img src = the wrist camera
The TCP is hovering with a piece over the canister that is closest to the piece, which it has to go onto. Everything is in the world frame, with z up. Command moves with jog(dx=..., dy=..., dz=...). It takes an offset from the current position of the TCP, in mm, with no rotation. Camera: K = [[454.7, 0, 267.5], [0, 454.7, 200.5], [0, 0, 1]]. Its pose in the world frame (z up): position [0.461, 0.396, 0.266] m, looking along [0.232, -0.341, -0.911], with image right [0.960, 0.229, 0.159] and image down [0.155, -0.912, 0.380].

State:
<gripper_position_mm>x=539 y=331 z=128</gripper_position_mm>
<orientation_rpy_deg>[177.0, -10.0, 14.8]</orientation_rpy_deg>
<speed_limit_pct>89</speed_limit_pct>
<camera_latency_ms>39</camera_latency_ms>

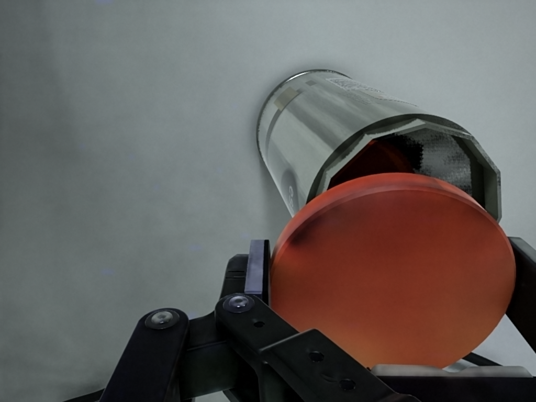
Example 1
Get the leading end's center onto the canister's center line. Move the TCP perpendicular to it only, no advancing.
jog(dx=11, dy=16, dz=0)
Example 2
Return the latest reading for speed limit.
89%
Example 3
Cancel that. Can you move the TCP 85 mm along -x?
jog(dx=-85, dy=0, dz=0)
